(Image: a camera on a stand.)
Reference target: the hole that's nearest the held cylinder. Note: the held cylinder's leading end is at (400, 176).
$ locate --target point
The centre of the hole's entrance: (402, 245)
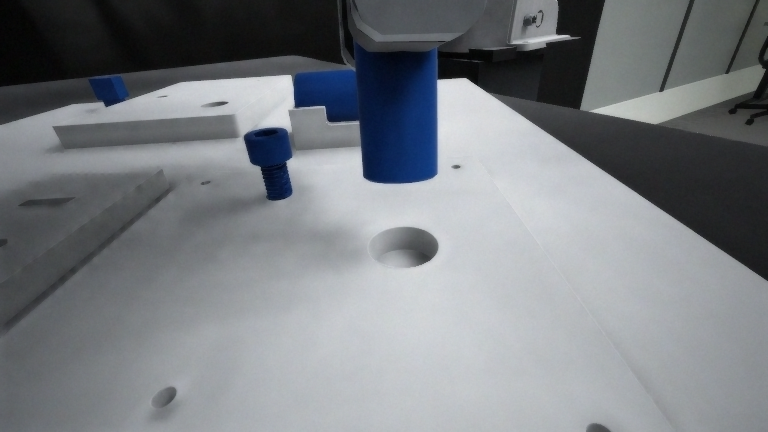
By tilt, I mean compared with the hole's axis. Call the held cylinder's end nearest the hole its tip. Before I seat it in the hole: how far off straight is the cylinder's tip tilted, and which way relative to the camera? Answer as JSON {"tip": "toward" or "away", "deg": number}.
{"tip": "toward", "deg": 12.8}
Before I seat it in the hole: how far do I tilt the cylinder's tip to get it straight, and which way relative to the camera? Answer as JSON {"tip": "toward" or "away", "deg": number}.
{"tip": "away", "deg": 12.8}
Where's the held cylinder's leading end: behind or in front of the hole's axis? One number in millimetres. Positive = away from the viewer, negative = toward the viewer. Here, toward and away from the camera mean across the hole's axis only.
0
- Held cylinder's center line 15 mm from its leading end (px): (397, 102)
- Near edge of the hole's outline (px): (403, 267)
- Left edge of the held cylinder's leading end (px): (363, 177)
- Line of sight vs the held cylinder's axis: 78.8°
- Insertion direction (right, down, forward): [0.06, 0.86, 0.51]
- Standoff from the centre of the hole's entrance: 18 mm
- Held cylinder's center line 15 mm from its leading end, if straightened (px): (397, 104)
